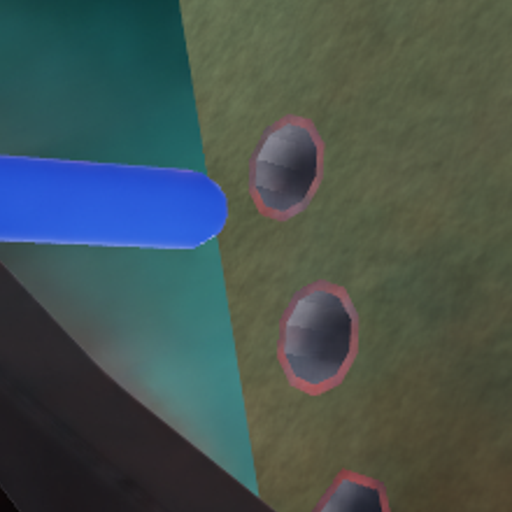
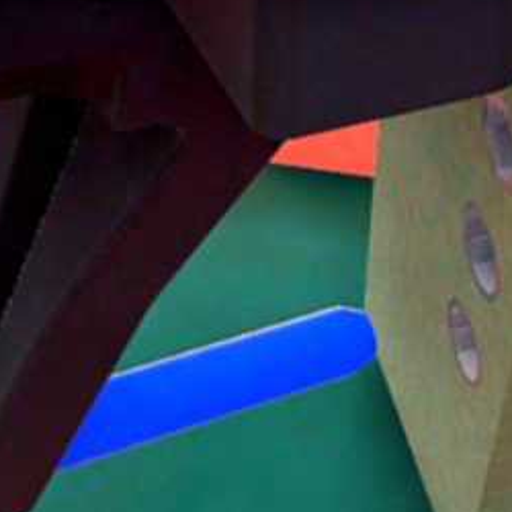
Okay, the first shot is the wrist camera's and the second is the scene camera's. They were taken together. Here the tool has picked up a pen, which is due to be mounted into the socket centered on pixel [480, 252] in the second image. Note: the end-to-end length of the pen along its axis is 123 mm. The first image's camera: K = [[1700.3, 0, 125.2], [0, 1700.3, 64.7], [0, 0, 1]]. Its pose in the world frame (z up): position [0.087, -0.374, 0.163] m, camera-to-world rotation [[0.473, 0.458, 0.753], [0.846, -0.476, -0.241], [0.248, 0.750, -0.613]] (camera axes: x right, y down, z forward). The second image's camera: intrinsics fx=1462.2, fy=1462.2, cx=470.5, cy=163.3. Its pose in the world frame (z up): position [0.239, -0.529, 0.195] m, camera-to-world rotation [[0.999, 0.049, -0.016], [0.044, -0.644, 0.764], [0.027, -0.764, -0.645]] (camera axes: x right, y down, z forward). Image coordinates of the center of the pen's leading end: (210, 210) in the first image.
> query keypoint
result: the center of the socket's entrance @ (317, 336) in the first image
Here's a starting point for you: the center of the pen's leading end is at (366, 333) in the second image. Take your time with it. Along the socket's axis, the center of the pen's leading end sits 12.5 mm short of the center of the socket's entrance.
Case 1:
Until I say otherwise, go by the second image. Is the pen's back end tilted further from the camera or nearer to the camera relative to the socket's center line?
Nearer
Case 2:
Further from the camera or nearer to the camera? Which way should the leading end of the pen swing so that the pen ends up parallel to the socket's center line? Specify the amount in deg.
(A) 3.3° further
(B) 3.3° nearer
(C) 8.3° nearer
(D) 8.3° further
C
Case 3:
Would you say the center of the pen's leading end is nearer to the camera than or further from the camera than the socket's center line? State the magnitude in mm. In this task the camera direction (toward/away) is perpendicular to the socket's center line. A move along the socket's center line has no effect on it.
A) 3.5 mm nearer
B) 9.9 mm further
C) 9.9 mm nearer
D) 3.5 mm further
B
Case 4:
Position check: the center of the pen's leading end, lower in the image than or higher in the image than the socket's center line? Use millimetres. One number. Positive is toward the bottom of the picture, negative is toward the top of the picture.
5.8
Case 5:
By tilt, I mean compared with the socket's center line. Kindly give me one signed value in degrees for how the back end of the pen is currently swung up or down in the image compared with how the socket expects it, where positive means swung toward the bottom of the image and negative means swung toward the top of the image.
+3.3°
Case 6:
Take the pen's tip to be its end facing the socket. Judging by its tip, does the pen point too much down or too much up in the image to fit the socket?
up
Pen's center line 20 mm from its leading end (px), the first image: (39, 200)
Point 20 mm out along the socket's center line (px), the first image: (168, 307)
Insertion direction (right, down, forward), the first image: [0.77, 0.24, 0.60]
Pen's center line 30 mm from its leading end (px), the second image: (108, 415)
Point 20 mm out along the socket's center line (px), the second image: (304, 294)
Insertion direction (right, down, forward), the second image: [0.94, -0.21, 0.28]
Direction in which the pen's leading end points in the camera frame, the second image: [0.87, -0.24, 0.42]
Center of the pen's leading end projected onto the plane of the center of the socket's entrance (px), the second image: (469, 307)
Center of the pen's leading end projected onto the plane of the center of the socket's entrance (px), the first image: (299, 232)
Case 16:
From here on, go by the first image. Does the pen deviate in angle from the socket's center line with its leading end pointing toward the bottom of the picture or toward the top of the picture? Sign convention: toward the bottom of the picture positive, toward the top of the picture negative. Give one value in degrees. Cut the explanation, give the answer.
-8.2
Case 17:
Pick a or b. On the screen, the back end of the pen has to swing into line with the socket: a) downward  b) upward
b
